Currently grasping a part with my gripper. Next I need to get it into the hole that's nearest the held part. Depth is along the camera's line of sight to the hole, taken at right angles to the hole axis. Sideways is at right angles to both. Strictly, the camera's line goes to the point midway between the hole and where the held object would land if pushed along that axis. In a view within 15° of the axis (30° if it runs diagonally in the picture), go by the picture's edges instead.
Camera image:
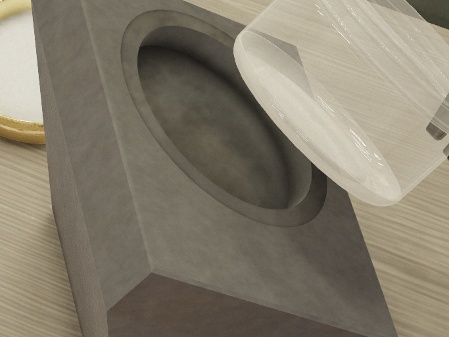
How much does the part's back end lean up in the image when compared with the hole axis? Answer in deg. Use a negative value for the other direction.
1
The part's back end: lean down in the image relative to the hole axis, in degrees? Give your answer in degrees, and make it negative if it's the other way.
-1
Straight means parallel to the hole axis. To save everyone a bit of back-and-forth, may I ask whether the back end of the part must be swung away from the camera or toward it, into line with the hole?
Toward
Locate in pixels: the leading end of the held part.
(306, 127)
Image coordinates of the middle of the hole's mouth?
(226, 115)
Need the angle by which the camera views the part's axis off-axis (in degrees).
78
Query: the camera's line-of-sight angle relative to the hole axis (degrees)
60
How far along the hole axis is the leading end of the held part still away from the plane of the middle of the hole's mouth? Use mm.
21.9 mm
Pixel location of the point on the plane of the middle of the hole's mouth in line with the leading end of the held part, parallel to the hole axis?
(266, 162)
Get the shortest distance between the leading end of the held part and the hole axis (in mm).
22.6
